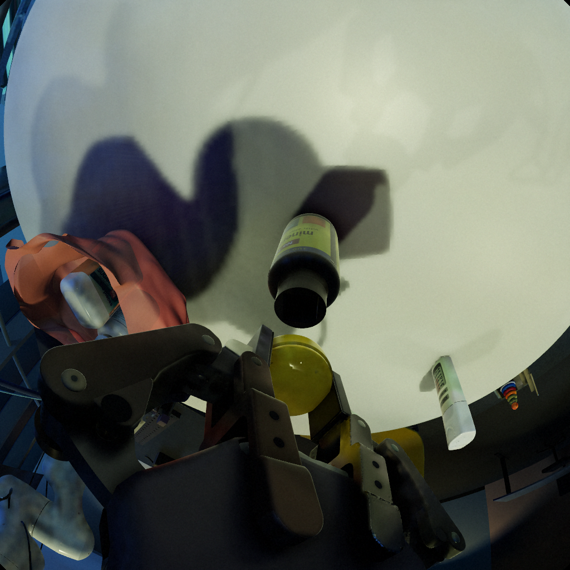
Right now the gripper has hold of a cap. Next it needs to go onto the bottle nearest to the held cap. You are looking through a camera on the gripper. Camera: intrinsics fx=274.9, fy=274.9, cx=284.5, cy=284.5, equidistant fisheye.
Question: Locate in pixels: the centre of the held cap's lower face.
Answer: [290, 370]

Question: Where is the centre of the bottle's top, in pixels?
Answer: [299, 309]

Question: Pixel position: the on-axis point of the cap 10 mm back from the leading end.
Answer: [290, 379]

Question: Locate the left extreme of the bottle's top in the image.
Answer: [273, 304]

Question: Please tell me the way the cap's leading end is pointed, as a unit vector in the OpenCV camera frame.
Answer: [-0.01, -0.17, 0.99]

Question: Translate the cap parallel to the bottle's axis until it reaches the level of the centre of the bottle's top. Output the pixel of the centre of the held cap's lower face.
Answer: [298, 321]

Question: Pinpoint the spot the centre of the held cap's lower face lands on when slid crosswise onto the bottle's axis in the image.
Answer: [291, 358]

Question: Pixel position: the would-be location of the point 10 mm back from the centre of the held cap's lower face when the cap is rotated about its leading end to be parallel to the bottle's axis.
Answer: [287, 385]

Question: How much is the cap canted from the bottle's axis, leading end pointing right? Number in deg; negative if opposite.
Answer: -6

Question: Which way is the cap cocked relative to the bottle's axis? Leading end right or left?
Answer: left

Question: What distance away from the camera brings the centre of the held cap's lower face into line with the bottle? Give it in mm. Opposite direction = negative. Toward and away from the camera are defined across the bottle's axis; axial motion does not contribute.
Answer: -10

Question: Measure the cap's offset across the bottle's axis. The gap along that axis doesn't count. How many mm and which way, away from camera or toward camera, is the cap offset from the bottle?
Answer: 10 mm away from the camera.

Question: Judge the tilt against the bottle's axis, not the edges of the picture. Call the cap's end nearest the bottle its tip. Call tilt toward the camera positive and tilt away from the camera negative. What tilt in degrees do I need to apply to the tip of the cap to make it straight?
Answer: +25°

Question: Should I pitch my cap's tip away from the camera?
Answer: No.
